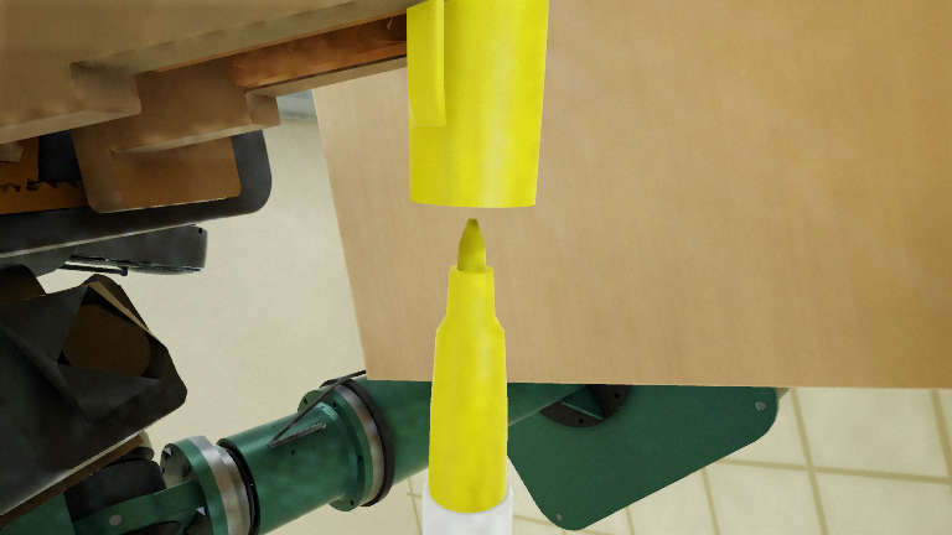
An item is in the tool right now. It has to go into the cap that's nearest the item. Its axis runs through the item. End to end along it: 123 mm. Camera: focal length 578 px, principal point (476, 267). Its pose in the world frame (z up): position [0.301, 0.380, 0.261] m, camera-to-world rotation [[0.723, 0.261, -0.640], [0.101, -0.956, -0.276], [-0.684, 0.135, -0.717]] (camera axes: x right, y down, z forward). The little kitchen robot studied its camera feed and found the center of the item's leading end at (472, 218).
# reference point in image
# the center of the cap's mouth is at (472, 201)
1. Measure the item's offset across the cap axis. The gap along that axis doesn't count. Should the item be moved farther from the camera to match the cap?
No
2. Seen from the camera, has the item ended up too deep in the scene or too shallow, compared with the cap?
Too deep
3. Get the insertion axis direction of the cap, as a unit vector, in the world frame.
[-0.11, 0.99, -0.02]
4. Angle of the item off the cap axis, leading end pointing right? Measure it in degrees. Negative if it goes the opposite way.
-0.9
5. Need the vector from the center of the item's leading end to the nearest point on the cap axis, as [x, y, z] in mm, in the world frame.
[4.1, 0.5, 4.5]
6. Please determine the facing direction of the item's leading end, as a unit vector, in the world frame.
[-0.08, 1.00, 0.04]
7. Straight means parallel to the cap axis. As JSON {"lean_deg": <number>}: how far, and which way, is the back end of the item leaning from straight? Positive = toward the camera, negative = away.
{"lean_deg": -3.7}
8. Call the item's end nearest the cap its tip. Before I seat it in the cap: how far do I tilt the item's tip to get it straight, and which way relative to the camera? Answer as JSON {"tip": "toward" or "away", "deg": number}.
{"tip": "away", "deg": 3.7}
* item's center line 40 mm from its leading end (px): (467, 512)
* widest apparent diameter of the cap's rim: 110 px
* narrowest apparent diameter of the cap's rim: 9 px
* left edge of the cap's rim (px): (417, 199)
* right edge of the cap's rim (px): (527, 203)
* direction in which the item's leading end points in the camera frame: [0.02, -0.97, -0.26]
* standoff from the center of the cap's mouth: 3 mm
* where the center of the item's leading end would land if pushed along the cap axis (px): (472, 197)
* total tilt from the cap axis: 3.8°
